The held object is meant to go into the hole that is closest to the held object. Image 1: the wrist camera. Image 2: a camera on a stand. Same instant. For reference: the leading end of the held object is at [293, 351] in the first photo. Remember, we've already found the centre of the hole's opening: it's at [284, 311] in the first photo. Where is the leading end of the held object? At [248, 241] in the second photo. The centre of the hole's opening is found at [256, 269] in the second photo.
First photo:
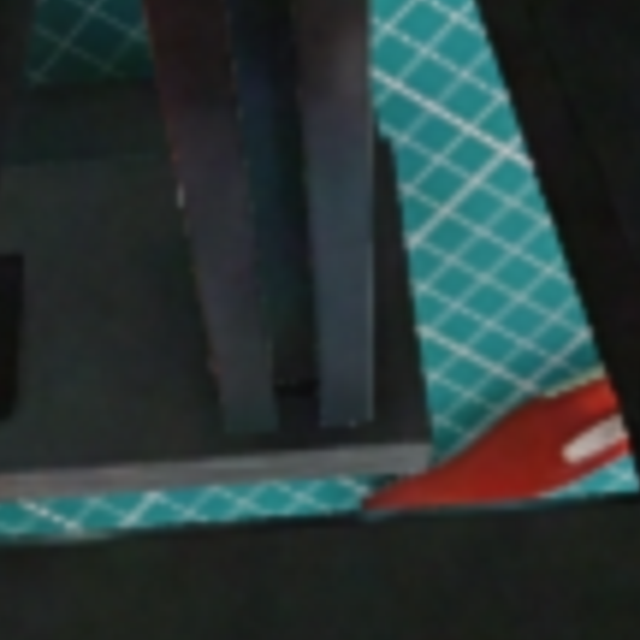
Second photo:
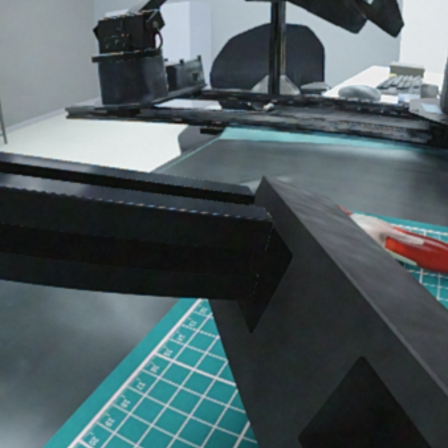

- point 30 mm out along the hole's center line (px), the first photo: [274, 247]
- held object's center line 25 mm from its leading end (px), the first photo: [284, 265]
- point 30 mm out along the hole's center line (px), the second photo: [132, 239]
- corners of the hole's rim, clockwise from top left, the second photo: [261, 209], [293, 256], [251, 335], [228, 279]
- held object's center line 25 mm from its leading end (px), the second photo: [138, 230]
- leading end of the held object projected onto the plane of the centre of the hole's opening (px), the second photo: [266, 245]
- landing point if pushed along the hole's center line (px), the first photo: [294, 359]
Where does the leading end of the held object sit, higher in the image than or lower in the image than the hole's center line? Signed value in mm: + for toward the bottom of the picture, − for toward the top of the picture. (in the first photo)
6.3
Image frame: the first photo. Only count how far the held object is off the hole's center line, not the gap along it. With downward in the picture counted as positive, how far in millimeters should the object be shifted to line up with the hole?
-6.3 mm
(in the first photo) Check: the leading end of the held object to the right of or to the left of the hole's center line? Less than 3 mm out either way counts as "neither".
neither
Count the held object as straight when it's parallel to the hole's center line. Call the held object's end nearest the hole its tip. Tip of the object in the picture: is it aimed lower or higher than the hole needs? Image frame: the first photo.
lower
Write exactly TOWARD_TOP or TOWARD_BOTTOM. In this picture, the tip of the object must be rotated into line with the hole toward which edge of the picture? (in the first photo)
TOWARD_TOP
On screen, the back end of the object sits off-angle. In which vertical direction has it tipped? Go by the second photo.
Down
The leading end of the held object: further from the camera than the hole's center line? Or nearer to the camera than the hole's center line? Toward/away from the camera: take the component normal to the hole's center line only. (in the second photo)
nearer
